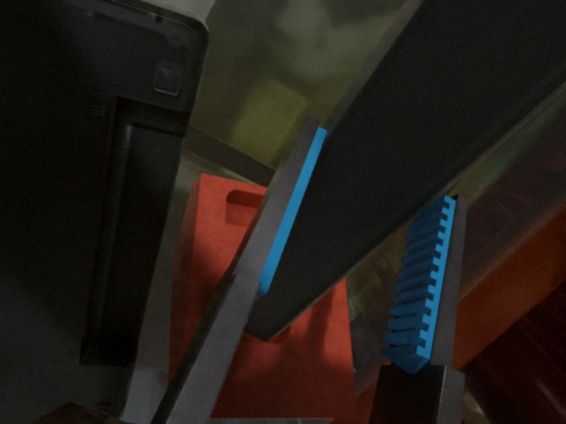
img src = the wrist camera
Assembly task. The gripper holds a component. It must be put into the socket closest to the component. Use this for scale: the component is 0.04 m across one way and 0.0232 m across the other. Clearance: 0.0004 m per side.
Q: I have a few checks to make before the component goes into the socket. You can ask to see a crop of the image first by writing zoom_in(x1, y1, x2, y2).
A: zoom_in(90, 114, 400, 424)
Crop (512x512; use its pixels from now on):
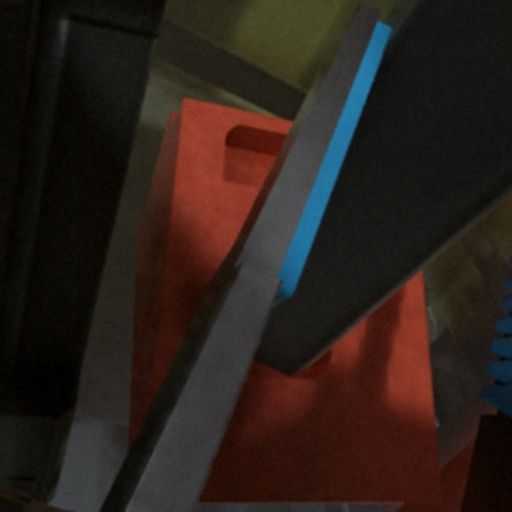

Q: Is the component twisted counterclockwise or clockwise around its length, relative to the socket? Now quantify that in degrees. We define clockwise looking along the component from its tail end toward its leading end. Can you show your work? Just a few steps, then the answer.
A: Across its leading end, its midline runs from [200, 299] to [316, 350]
Matched to the socket, that would run from [196, 318] to [318, 332]
So it's rolled about 19° clockwise
Answer: 19° clockwise

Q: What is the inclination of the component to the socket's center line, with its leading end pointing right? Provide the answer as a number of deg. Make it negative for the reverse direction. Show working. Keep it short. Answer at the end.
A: Leading end at [259, 325]
50 mm back along its center line: [327, 249]
If it were straight, that would be at [324, 278]
The difference has a component of 4.1 px right
At about 3.69 px/mm, that's 4.1 / 3.69 = 1.1 mm
Its tail end leans asin(1.1 / 50) = 1° that way, so its leading end points left
Answer: -1

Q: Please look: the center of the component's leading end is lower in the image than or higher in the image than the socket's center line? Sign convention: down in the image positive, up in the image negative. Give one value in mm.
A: -1.5

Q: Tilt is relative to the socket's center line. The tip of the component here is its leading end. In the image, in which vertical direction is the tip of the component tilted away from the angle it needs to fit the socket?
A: Down

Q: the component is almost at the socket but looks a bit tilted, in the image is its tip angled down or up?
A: its tip is angled down.

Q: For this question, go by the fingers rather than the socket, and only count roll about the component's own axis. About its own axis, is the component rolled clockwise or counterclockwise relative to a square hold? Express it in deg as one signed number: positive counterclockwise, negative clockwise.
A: 0

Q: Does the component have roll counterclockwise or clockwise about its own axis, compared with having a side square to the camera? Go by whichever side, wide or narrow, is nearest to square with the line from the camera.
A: counterclockwise
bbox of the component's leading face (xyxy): [190, 276, 319, 375]
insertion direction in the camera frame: [-0.39, 0.44, 0.81]
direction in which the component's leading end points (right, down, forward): [-0.41, 0.57, 0.71]
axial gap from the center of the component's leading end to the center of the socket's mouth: 6.8 mm
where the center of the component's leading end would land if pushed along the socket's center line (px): [252, 330]
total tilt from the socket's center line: 9°
